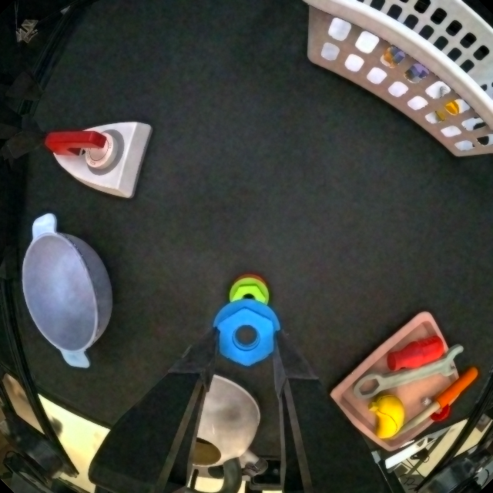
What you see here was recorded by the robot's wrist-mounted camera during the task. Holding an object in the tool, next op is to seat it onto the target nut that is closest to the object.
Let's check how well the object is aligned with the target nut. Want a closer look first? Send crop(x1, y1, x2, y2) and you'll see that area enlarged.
crop(170, 250, 300, 380)
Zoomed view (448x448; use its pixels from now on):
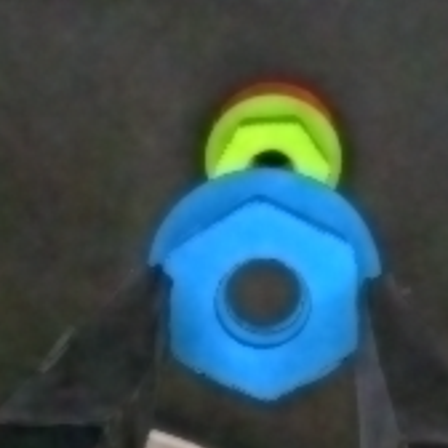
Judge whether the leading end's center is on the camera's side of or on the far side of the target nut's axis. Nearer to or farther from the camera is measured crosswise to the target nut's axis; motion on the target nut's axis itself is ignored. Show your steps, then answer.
Leading end at [263, 281], target nut at [271, 175]
Gap along the axis ≈ 73.8 mm
Pushed straight on, it lands at [276, 151]
Its miss has a component of 24.5 px towards the camera
Scale that way ≈ 4.06 px/mm
Offset = 24.5 / 4.06 = 6.0 mm
Final answer: camera's side
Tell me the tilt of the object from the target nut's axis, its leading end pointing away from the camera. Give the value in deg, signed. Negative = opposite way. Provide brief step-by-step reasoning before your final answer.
Leading end at [263, 281]
10 mm back along its center line: [263, 298]
If it were straight, that would be at [260, 311]
The difference has a component of 12.6 px towards the camera
At about 6.51 px/mm, that's 12.6 / 6.51 = 1.9 mm
Its back end leans asin(1.9 / 10) = 11° that way, so its leading end points away from the camera
Final answer: +11
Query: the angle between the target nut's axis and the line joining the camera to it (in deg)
17 degrees
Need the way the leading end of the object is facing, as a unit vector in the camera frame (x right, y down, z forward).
[0.01, 0.13, 0.99]
